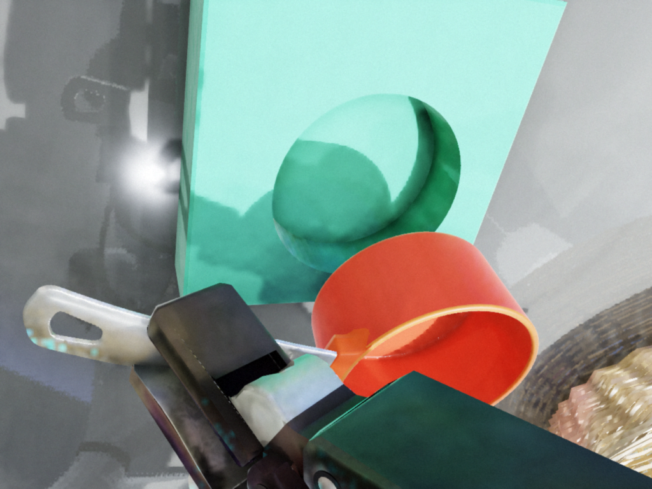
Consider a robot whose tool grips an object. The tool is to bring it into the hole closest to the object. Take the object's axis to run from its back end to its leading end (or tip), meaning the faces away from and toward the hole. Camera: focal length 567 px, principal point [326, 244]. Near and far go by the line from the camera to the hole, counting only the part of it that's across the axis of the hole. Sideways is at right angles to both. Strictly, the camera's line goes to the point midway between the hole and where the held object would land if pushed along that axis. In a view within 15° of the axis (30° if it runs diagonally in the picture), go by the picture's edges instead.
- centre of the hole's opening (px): [370, 192]
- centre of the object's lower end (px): [399, 297]
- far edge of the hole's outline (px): [410, 253]
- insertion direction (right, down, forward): [-0.30, -0.55, 0.78]
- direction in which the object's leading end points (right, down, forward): [-0.23, -0.67, 0.71]
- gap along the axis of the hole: 20 mm
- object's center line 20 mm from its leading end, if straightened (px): [427, 340]
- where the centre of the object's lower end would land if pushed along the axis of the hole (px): [377, 262]
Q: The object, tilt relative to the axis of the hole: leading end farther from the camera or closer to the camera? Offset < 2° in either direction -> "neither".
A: closer
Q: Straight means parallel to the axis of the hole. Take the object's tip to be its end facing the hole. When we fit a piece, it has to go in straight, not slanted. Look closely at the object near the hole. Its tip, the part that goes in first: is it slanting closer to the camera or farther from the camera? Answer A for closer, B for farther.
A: A
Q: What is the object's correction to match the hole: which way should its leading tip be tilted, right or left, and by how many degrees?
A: Left, 8 degrees
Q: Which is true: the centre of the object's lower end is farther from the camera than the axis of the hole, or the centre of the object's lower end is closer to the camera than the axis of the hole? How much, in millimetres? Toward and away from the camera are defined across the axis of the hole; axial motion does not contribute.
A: 27 mm farther
